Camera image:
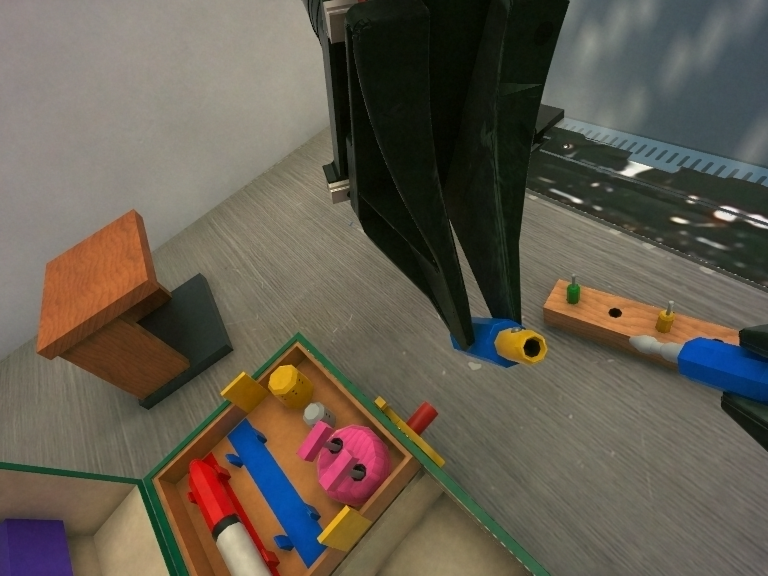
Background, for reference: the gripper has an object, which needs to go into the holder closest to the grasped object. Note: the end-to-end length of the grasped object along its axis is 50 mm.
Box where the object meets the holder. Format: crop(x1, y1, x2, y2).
crop(458, 180, 768, 490)
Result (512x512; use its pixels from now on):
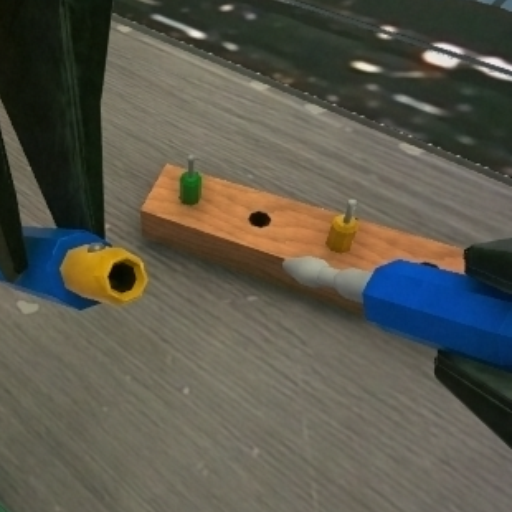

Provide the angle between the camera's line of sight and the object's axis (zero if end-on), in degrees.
46

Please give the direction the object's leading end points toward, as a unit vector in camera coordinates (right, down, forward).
[-0.22, -0.11, 0.97]

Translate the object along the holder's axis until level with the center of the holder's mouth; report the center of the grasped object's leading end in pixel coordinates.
[157, 248]

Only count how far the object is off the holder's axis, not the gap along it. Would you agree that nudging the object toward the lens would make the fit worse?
No

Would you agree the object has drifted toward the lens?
No

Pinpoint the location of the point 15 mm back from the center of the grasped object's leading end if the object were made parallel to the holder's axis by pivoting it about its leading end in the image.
[373, 275]

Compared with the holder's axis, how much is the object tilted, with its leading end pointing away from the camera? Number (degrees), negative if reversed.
-3

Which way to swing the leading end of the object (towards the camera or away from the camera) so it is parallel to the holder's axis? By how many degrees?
3 deg away

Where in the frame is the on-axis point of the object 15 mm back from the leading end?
[375, 290]

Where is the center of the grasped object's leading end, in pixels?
[285, 264]

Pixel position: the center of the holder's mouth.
[125, 278]

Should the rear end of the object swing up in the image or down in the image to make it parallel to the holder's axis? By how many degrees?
8 deg up
